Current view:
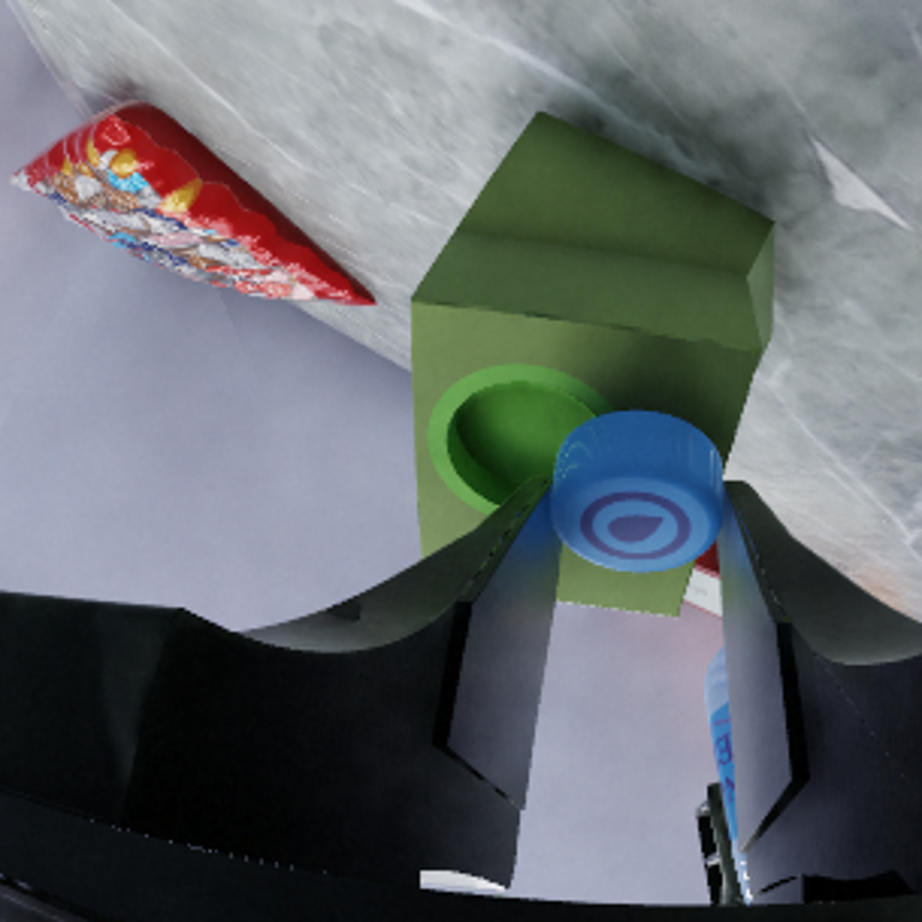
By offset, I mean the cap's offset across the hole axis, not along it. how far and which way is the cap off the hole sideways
23.0 mm right
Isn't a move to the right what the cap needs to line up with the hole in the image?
No
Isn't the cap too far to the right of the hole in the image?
Yes
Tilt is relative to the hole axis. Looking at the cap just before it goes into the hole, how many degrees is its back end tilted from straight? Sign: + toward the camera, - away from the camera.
-8°
